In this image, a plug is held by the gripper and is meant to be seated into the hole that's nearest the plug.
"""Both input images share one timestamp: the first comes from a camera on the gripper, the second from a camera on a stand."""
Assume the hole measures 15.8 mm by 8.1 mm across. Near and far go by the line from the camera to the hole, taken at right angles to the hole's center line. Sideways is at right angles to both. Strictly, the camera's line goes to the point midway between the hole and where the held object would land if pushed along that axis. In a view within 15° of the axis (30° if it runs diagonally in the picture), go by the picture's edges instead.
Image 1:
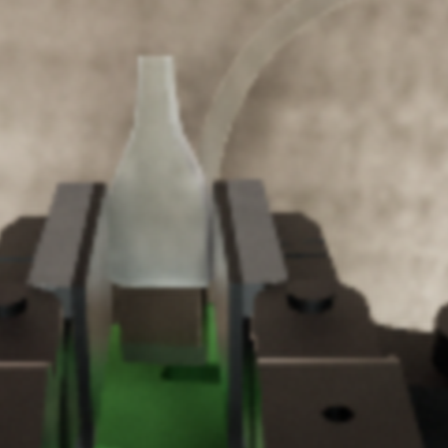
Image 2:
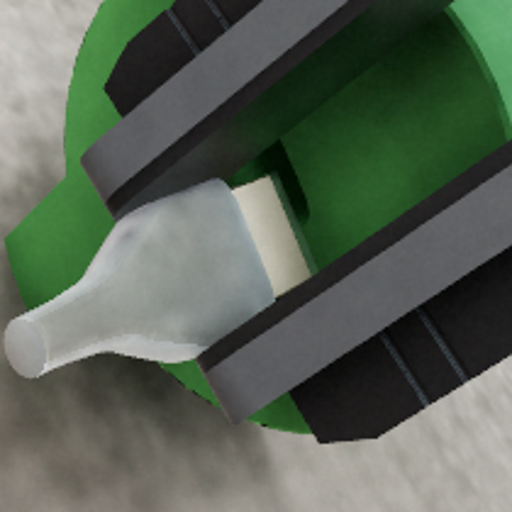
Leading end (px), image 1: (165, 361)
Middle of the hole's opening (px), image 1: (216, 373)
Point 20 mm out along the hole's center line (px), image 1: (213, 240)
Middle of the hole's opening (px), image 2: (260, 168)
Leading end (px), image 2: (288, 225)
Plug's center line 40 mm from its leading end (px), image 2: (56, 333)
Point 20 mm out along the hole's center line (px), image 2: (164, 201)
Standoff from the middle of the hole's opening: 2.1 mm
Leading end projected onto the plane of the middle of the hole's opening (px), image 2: (297, 221)
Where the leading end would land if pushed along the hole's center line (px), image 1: (165, 375)
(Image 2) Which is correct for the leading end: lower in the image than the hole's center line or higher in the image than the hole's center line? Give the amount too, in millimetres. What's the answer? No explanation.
Lower, 7.0 mm
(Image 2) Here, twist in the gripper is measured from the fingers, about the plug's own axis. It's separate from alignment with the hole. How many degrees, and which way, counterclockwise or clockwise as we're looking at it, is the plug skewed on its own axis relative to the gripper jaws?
14 degrees clockwise
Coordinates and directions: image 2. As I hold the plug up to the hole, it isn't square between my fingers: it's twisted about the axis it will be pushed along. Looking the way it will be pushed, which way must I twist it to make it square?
Counterclockwise
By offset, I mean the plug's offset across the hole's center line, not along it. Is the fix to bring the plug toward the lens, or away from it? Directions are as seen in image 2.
Away from the lens, 2.0 mm.
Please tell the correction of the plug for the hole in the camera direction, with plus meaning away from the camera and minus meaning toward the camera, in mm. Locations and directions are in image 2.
+2.0 mm
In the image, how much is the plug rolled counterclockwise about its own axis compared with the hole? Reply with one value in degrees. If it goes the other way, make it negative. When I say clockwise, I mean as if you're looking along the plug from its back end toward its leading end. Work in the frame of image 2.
-1
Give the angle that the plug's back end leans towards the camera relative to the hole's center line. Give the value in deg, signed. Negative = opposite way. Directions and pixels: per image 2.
-2
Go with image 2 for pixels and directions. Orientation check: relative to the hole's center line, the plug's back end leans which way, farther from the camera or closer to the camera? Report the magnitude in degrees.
Farther, 2°
